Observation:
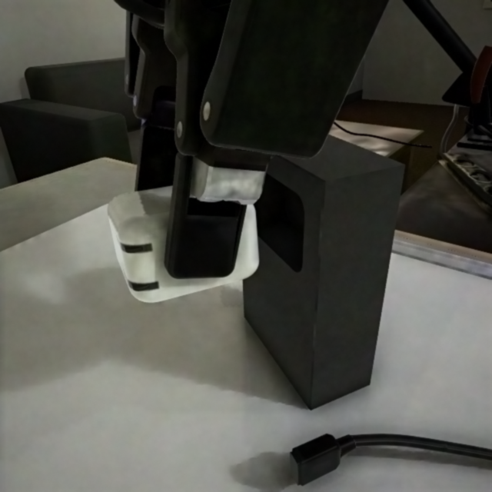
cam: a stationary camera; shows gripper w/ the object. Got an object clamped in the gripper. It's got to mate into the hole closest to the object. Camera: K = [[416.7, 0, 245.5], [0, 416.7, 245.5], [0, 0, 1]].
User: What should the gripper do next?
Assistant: Twist the object 8° clockwise, as seen from its tail end. Then push it straight in.
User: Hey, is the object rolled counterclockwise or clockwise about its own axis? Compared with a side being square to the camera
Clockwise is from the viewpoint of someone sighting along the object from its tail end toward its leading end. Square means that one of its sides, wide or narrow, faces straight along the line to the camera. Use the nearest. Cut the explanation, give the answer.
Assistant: Clockwise
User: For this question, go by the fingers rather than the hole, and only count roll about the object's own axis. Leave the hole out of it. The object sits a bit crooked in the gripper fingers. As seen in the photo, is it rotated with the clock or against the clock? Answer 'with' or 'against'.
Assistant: against
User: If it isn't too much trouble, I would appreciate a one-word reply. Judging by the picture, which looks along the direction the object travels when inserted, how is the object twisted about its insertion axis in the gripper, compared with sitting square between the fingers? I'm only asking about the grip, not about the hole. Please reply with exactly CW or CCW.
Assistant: CCW
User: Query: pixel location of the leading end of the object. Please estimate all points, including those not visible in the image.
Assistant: (239, 222)
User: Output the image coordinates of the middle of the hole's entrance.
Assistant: (271, 214)
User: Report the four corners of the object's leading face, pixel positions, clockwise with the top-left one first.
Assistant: (218, 180), (258, 201), (263, 270), (224, 237)
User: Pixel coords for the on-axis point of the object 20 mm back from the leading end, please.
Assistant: (188, 233)
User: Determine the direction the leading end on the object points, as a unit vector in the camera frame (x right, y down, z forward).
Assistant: [0.91, -0.21, 0.34]
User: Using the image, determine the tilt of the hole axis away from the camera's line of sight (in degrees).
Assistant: 66
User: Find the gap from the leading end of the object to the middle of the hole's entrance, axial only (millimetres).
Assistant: 14
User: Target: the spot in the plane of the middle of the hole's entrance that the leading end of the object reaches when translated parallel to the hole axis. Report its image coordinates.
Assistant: (271, 214)
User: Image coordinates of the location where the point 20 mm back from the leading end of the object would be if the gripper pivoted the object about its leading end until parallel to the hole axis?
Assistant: (188, 233)
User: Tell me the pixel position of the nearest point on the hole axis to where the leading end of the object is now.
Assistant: (239, 222)
